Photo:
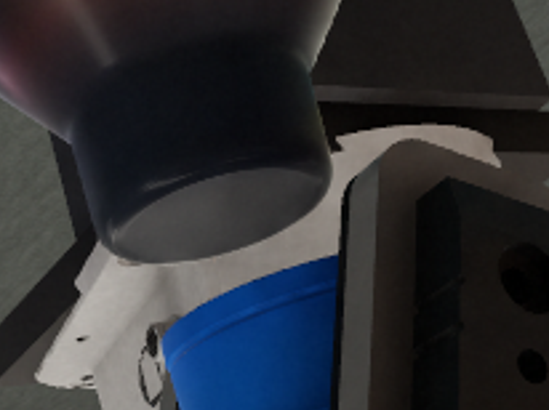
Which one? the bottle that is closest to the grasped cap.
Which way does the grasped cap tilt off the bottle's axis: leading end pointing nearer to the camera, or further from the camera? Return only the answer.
nearer
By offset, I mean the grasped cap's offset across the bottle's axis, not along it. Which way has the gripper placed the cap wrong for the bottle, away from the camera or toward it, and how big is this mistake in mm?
Toward the camera, 7 mm.
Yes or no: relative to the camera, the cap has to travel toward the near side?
No
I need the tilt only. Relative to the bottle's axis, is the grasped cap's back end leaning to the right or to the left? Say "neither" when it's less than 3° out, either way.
neither
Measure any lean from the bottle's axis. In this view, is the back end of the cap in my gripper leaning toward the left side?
Yes
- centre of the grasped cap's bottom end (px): (325, 301)
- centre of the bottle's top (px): (221, 216)
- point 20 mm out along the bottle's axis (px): (272, 384)
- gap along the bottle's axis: 15 mm
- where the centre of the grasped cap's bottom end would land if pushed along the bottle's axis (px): (283, 171)
